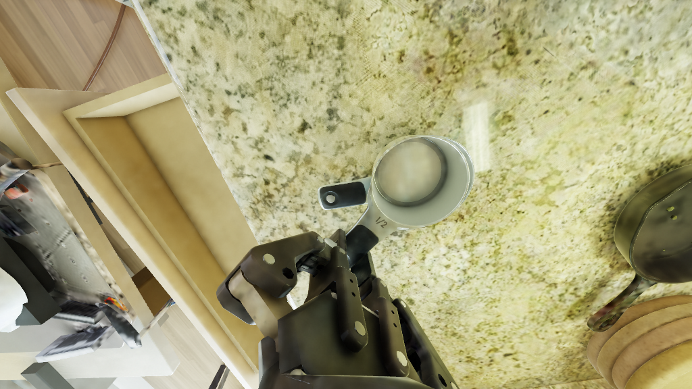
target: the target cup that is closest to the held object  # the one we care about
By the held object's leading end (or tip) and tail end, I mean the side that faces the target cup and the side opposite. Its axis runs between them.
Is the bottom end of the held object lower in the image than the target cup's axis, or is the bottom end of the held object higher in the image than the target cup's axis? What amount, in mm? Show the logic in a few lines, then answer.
Leading end at (409, 173), target cup at (427, 182)
Gap along the axis ≈ 8.0 mm
Pushed straight in, it lands at (407, 170)
Its miss has a component of 11.7 px up in the image
Scale that way ≈ 1.02 px/mm
Offset = 11.7 / 1.02 = 11.5 mm
Final answer: Higher, 11.5 mm
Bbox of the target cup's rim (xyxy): [383, 138, 473, 220]
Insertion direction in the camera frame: [0.02, -0.38, 0.92]
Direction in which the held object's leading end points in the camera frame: [0.06, -0.34, 0.94]
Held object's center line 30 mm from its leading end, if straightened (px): (419, 184)
